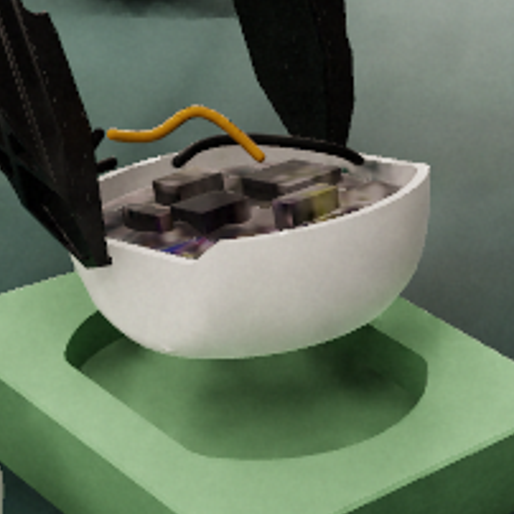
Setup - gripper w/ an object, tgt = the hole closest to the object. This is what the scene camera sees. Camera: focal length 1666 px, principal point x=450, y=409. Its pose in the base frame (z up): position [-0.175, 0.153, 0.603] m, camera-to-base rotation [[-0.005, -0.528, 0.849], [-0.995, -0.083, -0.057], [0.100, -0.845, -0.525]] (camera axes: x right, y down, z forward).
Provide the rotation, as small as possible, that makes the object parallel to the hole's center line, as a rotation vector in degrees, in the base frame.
[12, -8, 0]

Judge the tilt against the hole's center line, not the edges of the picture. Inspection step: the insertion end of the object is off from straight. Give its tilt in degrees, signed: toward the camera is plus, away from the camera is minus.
9°

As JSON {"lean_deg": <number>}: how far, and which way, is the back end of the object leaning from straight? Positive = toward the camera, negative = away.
{"lean_deg": -9}

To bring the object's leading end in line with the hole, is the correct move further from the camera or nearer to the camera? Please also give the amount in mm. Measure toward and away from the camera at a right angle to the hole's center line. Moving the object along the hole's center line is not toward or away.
nearer, 4 mm

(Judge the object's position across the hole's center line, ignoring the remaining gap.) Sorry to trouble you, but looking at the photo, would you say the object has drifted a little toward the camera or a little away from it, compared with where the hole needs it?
away

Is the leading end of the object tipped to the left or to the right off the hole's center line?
right

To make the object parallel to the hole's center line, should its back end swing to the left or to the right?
right

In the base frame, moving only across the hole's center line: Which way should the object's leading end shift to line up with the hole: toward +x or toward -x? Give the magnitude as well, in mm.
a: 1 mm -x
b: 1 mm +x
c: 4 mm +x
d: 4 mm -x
d

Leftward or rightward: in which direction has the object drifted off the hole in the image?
Rightward

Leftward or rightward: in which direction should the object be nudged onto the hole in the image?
Leftward

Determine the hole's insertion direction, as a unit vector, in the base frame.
[0.00, 0.00, -1.00]

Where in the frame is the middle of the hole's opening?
x=249, y=359

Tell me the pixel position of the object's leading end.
x=262, y=308

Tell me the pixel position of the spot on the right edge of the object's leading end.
x=399, y=290

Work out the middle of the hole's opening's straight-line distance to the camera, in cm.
38.0 cm

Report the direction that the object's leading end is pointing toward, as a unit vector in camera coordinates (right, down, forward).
[0.10, 0.91, 0.40]

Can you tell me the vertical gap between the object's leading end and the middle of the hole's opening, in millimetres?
11 mm

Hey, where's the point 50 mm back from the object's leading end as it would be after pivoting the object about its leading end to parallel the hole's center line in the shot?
x=272, y=99

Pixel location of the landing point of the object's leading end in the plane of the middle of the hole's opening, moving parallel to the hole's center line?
x=260, y=351
